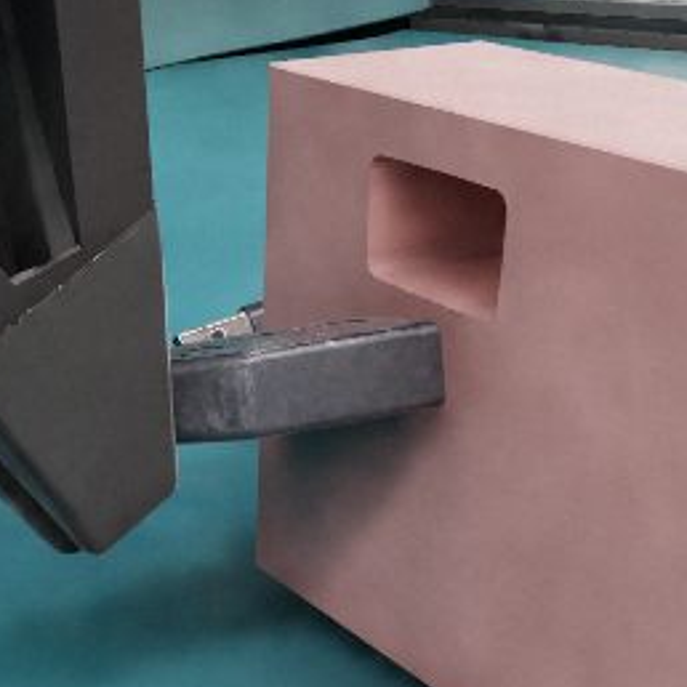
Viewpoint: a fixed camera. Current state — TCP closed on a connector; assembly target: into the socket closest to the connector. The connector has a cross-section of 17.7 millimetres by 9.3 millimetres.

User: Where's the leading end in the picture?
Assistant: (400, 359)
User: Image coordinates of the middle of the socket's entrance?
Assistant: (432, 235)
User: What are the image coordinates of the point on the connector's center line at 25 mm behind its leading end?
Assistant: (194, 393)
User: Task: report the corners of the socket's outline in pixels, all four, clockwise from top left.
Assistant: (371, 150), (508, 191), (497, 327), (365, 274)
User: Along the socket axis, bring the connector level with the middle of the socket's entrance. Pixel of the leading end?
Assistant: (410, 357)
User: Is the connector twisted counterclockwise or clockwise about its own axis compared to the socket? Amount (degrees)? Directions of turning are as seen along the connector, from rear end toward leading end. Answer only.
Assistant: Counterclockwise, 14°
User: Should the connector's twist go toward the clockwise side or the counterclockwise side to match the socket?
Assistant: clockwise
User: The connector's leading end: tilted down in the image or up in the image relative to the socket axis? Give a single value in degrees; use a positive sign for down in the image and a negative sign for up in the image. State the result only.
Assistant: 1
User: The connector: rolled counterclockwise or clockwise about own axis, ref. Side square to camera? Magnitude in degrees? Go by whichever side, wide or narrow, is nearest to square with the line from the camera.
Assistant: Clockwise, 8°
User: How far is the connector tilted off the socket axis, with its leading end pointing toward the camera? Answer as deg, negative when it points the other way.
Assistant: 3
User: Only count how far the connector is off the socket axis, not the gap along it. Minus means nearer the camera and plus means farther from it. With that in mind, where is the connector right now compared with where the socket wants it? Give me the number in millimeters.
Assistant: +7 mm
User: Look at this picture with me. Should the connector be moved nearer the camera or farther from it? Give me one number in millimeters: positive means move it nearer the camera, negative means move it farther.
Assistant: +7 mm
